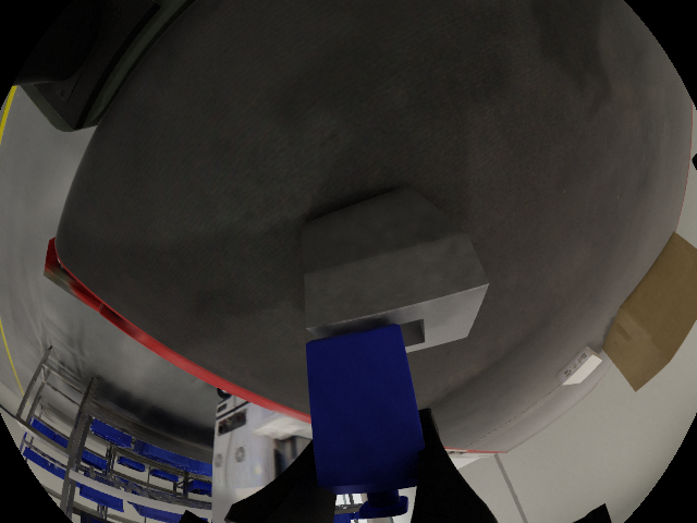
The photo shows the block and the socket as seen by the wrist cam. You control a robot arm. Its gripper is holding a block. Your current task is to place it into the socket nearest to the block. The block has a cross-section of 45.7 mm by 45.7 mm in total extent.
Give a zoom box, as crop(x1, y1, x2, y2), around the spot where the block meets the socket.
crop(190, 223, 490, 523)
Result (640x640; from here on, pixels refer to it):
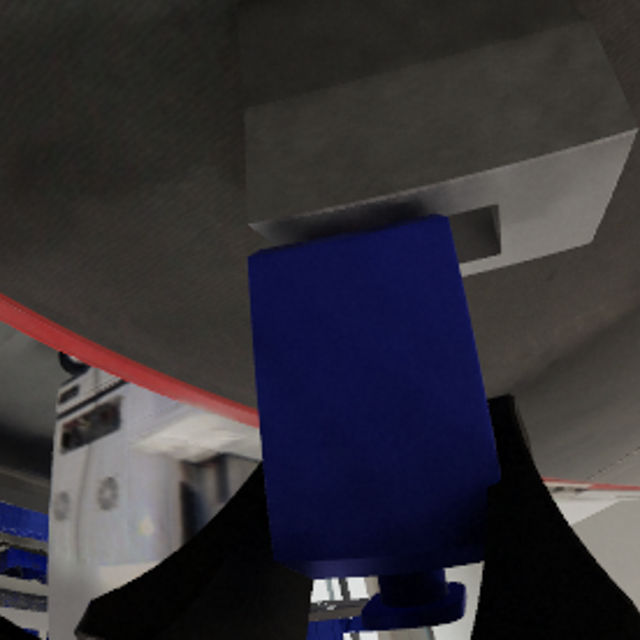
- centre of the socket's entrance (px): (419, 251)
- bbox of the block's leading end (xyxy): [247, 208, 456, 294]
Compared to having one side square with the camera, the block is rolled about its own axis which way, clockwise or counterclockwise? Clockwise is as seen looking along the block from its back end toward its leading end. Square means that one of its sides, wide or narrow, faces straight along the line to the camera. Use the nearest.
counterclockwise
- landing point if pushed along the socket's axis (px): (361, 239)
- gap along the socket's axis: 5 mm
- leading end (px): (364, 259)
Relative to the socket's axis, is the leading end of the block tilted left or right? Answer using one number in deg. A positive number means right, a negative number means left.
-1
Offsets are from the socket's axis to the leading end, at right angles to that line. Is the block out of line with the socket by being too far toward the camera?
Yes
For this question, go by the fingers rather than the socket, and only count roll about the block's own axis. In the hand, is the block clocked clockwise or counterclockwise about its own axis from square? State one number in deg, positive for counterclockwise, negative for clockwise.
-10
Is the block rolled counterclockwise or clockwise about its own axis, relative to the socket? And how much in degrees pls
clockwise, 2 degrees
